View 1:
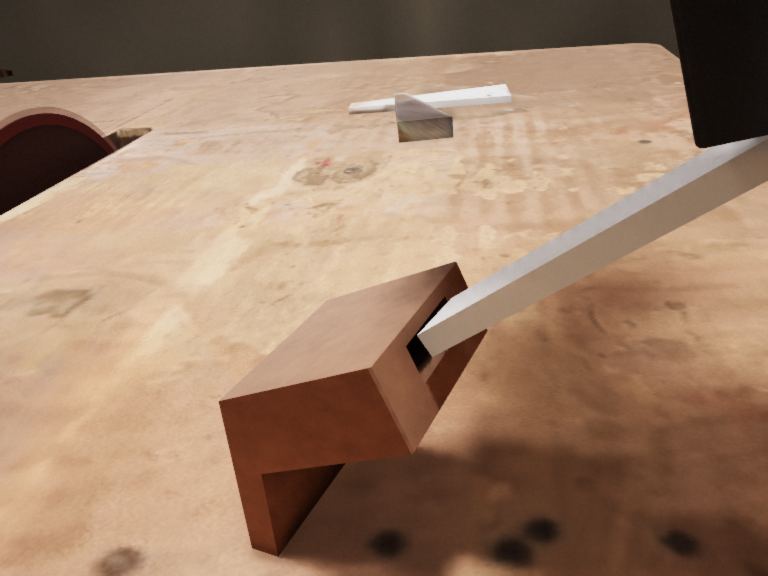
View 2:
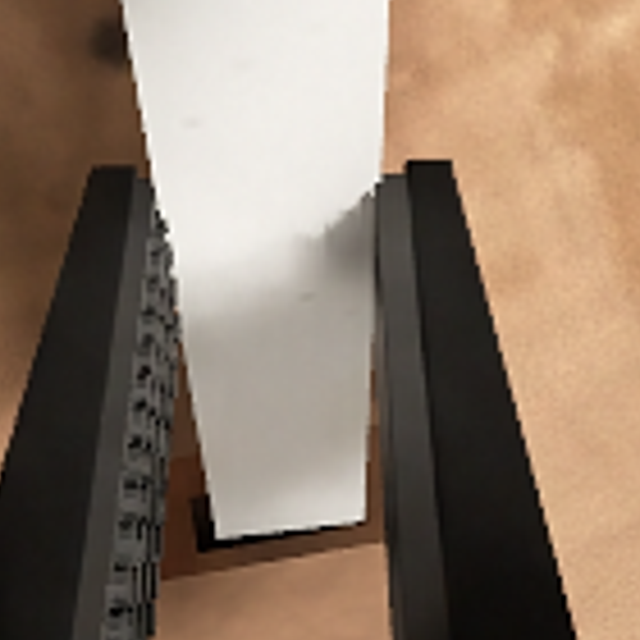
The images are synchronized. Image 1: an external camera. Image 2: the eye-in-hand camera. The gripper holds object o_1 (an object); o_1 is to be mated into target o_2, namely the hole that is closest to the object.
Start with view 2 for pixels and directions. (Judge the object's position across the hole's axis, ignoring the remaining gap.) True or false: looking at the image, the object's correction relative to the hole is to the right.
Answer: False
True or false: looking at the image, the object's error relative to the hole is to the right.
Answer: True
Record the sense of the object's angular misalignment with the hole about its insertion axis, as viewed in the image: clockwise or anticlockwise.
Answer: clockwise
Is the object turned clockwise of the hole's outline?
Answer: Yes.
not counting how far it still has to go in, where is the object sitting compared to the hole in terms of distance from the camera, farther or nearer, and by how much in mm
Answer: nearer, 2.8 mm
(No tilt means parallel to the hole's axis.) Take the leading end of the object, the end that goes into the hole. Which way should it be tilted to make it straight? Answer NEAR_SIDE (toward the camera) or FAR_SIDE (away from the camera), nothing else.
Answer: NEAR_SIDE
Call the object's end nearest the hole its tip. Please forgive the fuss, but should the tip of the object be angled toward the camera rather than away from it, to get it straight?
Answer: Yes
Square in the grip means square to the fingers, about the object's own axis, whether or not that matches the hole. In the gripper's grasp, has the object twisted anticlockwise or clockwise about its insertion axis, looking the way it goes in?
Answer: Anticlockwise
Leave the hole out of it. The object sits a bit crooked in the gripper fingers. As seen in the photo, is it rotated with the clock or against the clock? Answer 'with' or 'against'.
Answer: against
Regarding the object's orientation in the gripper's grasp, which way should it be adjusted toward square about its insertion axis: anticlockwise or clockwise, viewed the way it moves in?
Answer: Clockwise
